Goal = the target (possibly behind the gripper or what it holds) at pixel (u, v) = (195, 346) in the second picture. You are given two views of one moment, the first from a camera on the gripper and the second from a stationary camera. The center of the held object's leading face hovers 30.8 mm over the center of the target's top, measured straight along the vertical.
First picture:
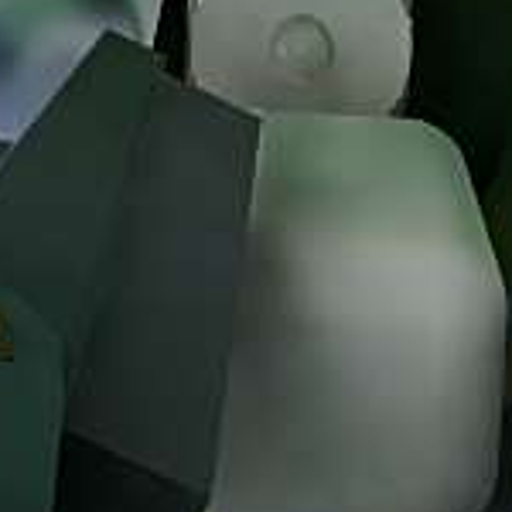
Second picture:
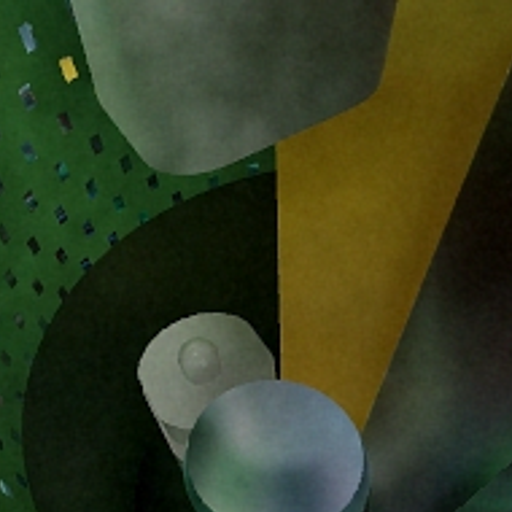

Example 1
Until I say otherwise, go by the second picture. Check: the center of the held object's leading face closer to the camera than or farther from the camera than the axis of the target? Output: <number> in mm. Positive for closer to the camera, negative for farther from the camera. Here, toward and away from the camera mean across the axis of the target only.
-4
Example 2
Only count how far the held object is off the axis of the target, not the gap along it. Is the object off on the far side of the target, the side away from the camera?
Yes
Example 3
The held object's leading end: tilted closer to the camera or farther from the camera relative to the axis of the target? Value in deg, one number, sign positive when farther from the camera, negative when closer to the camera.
0.5
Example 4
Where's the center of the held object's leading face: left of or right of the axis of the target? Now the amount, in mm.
9 mm right
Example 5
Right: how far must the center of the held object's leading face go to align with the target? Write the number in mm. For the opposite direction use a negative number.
-9
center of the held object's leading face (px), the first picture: (324, 241)
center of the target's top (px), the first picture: (302, 54)
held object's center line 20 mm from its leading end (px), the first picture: (330, 322)
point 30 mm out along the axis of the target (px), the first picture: (314, 118)
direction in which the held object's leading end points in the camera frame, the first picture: [0.00, -0.04, 1.00]
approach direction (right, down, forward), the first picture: [-0.02, -0.01, 1.00]
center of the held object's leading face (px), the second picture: (224, 85)
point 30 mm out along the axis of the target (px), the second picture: (136, 149)
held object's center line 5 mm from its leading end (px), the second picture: (218, 19)
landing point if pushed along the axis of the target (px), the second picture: (250, 310)
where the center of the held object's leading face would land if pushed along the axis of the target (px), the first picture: (311, 158)
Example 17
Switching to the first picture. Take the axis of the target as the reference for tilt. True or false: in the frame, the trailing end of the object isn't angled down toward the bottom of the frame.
False
